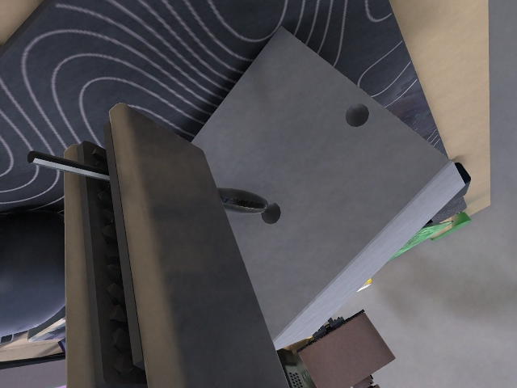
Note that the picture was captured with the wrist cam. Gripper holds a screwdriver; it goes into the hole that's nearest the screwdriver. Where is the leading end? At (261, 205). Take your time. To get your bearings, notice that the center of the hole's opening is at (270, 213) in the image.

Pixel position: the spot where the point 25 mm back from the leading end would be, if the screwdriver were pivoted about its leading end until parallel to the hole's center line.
(216, 195)
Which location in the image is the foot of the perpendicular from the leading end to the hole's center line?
(252, 209)
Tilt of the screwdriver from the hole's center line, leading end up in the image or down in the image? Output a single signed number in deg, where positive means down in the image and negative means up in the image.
-1
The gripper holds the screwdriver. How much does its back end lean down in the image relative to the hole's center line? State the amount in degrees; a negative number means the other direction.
1
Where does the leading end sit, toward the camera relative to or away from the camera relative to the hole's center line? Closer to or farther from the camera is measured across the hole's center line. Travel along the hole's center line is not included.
Toward
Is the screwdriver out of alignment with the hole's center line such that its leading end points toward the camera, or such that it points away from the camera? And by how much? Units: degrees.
0 deg
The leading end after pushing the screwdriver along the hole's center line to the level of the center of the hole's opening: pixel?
(279, 209)
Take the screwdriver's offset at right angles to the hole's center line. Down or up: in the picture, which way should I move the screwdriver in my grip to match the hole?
down
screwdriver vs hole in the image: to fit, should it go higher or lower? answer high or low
low
